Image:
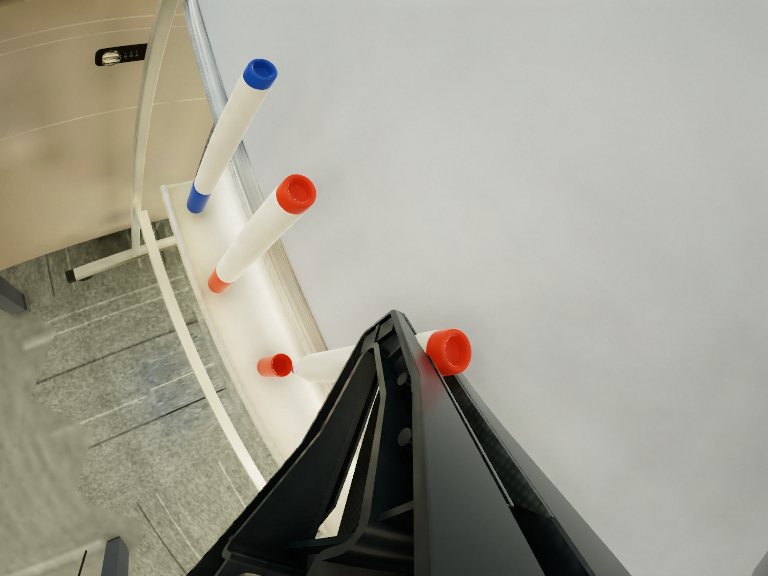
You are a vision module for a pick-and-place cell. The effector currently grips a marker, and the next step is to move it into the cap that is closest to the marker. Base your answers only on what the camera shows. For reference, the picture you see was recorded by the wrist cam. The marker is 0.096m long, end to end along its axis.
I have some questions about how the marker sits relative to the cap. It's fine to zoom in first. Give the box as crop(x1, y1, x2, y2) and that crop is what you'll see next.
crop(240, 320, 340, 420)
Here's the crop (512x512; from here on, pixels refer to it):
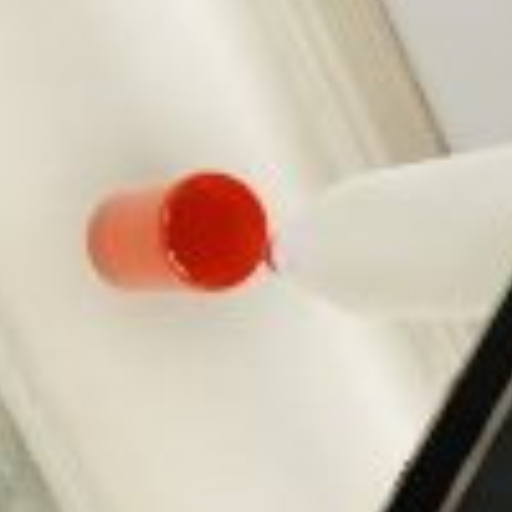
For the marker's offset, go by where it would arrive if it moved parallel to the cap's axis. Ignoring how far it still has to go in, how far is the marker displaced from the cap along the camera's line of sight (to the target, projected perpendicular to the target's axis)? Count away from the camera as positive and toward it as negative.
+3.5 mm
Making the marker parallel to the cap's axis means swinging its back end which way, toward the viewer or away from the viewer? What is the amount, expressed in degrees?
away, 1 degree
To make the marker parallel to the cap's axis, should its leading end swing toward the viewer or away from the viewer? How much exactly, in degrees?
toward, 1 degree
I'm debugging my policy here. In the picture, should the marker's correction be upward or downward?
Upward
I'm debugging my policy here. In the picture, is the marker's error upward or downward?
Downward
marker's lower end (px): (271, 255)
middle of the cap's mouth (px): (214, 231)
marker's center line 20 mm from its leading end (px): (364, 246)
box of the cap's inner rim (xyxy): [166, 179, 262, 282]
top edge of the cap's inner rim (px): (208, 179)
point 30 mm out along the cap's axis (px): (359, 213)
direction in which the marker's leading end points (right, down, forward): [-0.58, 0.23, 0.78]
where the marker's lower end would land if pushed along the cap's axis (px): (255, 256)
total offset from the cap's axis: 4.3 mm
